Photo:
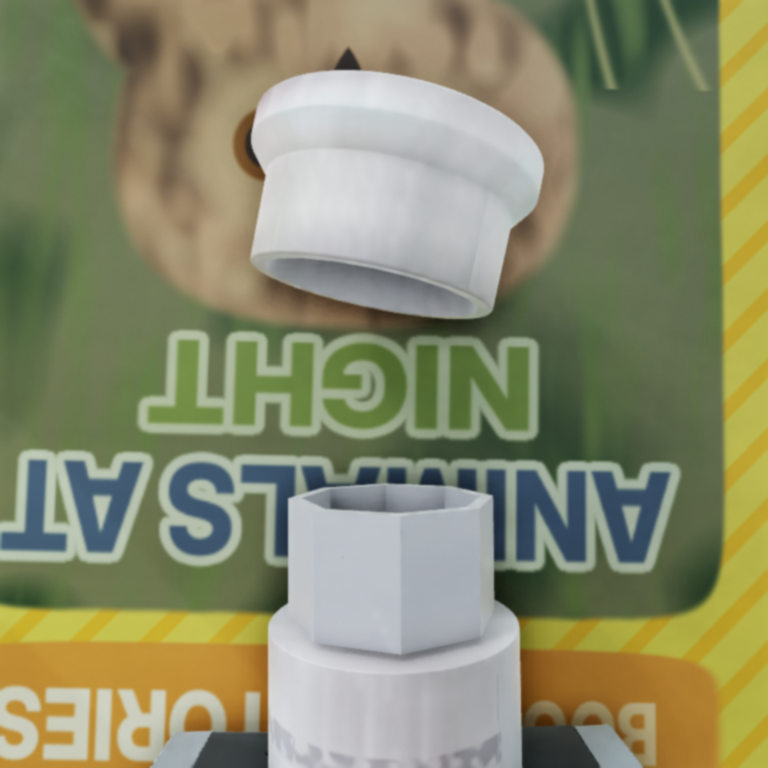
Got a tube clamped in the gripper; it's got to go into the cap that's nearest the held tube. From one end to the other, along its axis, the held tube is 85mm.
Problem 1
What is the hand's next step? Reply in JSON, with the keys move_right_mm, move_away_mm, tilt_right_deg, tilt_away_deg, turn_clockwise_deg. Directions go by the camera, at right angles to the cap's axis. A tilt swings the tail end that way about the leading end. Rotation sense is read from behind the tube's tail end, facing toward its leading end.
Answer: {"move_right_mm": -7.1, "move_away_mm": 0.4, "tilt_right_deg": -12, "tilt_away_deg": 1, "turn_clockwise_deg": 0}
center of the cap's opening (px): (371, 290)
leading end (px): (391, 496)
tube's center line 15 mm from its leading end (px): (393, 626)
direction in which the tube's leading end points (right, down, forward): [-0.01, -1.00, 0.04]

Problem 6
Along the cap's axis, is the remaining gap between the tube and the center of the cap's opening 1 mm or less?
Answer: no
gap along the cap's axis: 23 mm
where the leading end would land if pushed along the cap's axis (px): (430, 302)
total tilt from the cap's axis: 12°
